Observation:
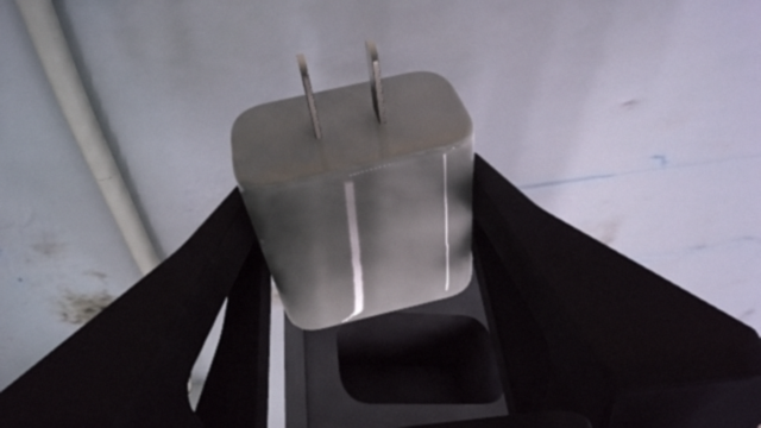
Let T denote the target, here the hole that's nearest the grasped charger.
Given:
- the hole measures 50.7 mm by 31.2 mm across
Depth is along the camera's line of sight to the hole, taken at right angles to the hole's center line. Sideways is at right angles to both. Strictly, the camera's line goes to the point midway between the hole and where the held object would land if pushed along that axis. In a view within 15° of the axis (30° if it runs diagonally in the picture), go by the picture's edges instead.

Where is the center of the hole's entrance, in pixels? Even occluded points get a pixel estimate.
[420, 355]
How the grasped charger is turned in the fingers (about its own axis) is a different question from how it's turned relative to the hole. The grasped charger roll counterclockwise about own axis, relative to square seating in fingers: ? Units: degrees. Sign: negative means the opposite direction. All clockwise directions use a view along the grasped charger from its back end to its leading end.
9
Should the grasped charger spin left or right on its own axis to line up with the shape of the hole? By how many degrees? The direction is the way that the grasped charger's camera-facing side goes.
left, 6°
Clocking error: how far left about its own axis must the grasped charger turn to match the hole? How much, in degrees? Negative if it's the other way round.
6
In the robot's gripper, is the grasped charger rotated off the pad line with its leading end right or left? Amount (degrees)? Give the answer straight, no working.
0°
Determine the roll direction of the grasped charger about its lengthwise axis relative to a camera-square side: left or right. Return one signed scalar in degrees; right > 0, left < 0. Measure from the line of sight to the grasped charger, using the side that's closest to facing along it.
5
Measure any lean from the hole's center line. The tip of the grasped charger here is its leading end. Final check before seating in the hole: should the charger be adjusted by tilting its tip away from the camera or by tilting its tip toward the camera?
It should be adjusted by tilting its tip 9° toward the camera.
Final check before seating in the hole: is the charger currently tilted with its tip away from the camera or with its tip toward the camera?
It is tilted with its tip 9° away from the camera.
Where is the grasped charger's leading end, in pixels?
[374, 274]
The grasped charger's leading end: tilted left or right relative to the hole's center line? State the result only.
right
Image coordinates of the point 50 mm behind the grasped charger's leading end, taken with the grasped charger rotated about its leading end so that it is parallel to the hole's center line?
[432, 116]
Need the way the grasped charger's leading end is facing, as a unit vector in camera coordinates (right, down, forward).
[0.10, 0.70, 0.71]
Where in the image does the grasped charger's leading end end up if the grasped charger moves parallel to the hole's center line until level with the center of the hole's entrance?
[349, 342]
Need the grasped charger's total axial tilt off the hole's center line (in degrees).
20°
